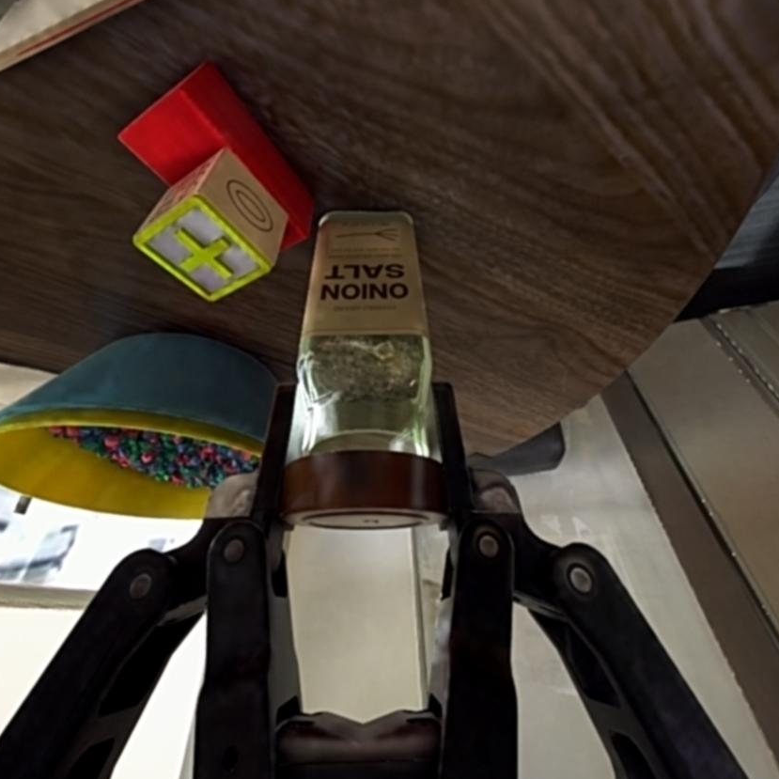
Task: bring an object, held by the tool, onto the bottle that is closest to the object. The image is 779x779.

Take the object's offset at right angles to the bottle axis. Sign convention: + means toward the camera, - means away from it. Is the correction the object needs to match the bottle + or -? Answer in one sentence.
The correction is -.
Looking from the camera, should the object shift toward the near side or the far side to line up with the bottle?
Far side
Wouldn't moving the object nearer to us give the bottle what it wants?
No
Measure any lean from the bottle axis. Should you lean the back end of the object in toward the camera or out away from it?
toward
